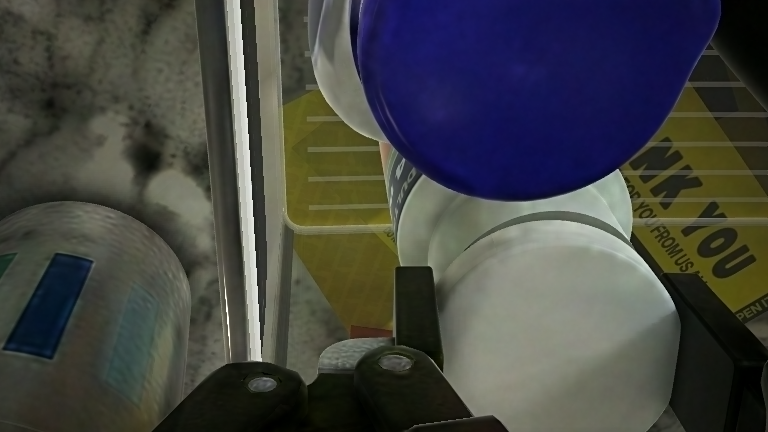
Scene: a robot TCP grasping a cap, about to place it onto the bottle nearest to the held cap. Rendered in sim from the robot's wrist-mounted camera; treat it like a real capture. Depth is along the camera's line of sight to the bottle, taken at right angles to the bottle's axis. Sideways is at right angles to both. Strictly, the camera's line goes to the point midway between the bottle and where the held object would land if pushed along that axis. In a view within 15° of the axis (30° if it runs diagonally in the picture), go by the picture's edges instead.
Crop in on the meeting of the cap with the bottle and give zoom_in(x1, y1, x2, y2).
zoom_in(360, 42, 750, 432)
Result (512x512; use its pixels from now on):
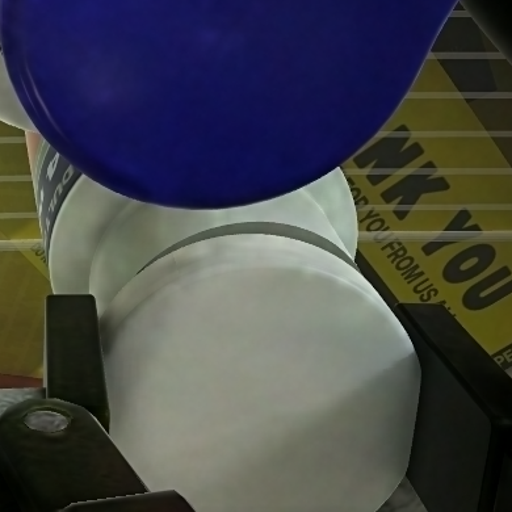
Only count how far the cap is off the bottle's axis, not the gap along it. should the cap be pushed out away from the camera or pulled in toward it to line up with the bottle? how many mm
pulled in toward the camera, 2.3 mm
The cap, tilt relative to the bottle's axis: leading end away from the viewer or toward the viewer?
away
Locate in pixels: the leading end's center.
(241, 384)
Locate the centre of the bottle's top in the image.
(239, 341)
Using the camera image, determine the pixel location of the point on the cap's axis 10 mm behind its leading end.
(253, 417)
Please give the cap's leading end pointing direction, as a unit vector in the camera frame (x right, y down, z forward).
[0.01, -0.33, 0.95]
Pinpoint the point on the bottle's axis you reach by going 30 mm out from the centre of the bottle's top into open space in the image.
(293, 481)
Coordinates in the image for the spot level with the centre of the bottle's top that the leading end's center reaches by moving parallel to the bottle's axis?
(231, 356)
